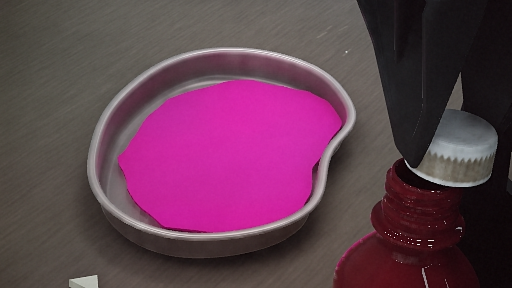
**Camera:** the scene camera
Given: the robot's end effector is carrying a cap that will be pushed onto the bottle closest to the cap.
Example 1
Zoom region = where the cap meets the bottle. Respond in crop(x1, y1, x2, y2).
crop(312, 80, 512, 280)
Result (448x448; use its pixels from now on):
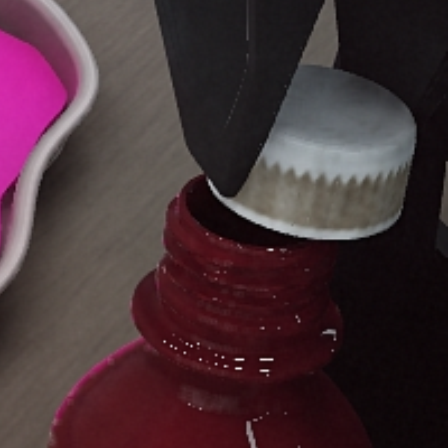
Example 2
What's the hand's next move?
Tilt the cap's rear end 3 deg to the near side, pivoting on its leading end. Shift the cap 6.8 mm left and 2.3 mm to the near side. Then push it straight on.
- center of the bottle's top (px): (255, 207)
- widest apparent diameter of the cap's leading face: 197 px
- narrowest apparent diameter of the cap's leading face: 90 px
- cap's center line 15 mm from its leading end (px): (322, 105)
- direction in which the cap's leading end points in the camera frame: [-0.12, 0.88, 0.47]
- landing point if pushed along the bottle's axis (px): (300, 207)
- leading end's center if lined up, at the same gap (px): (258, 191)
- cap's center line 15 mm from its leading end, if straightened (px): (318, 107)
